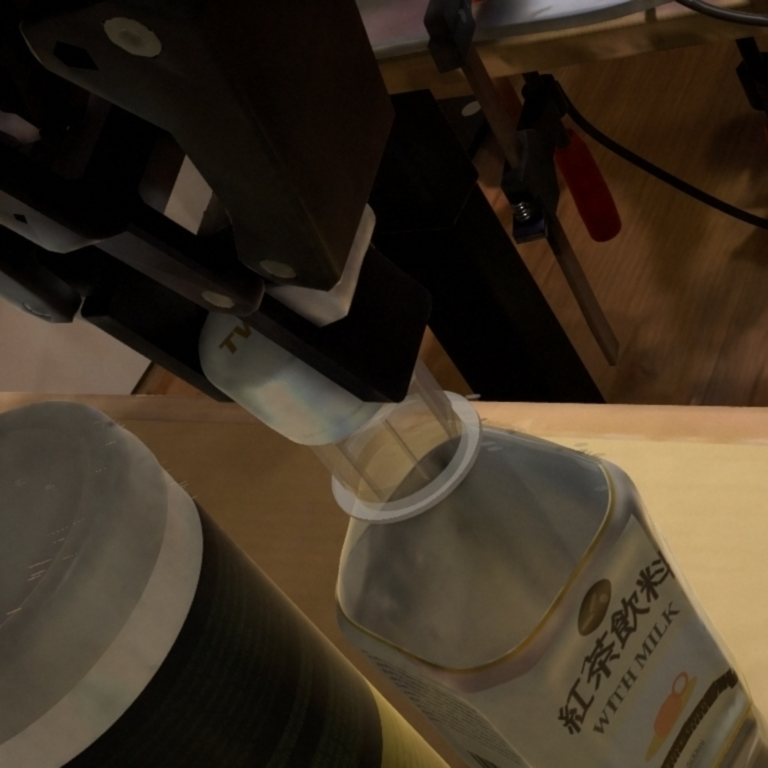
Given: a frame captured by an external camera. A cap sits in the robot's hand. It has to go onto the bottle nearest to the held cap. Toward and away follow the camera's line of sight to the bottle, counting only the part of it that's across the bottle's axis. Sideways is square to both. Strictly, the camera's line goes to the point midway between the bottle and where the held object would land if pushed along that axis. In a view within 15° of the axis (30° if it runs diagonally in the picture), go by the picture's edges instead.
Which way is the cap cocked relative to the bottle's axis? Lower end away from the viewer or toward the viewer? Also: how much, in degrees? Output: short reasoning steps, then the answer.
Lower end at (337, 366)
10 mm back along its center line: (303, 341)
If it were straight, that would be at (309, 329)
The difference has a component of 4.2 px toward the viewer
At about 3.12 px/mm, that's 4.2 / 3.12 = 1.3 mm
Its top leans asin(1.3 / 10) = 7° that way, so its lower end points away from the viewer
Answer: away, 7°
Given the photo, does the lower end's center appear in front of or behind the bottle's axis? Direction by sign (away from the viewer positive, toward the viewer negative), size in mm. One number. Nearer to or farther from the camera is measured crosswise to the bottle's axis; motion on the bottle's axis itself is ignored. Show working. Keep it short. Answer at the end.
Lower end at (337, 366), bottle at (354, 387)
Gap along the axis ≈ 6.3 mm
Pushed straight on, it lands at (354, 388)
Its miss has a component of 0.5 px toward the viewer
Scale that way ≈ 3.22 px/mm
Offset = 0.5 / 3.22 = 0.2 mm
Answer: -0.2
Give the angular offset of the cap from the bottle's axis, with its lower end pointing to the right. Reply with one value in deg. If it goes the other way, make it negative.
13
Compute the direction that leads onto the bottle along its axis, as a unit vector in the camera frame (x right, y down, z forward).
[0.47, 0.64, 0.61]
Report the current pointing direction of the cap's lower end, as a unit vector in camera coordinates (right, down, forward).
[0.58, 0.42, 0.70]
